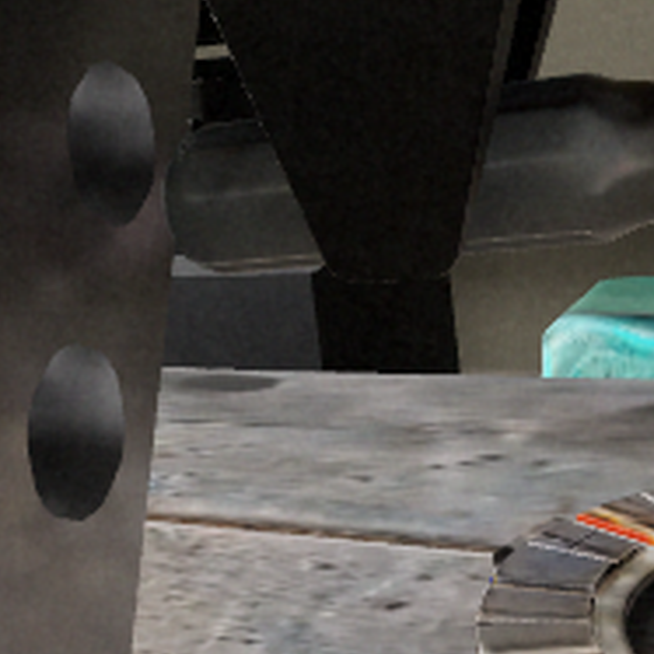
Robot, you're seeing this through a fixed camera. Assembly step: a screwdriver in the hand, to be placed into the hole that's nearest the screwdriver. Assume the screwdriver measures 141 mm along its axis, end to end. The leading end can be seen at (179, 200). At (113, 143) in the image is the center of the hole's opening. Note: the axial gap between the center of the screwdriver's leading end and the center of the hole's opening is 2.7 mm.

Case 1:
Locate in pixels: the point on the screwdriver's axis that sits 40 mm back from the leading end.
(597, 167)
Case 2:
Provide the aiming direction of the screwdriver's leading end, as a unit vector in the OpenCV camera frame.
[-0.90, 0.08, 0.43]
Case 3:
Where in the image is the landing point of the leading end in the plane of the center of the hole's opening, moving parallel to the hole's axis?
(156, 202)
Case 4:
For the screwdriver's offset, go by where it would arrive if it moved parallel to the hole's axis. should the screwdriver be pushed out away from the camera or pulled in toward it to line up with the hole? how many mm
pulled in toward the camera, 7 mm
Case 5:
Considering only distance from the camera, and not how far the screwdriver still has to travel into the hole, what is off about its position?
It is too far from the camera
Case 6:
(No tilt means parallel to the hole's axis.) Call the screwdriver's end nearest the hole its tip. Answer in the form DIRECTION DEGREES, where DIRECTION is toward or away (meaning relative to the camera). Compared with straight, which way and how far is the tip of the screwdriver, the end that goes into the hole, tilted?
toward 6
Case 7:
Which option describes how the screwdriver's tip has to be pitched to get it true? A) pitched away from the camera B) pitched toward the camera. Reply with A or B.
A
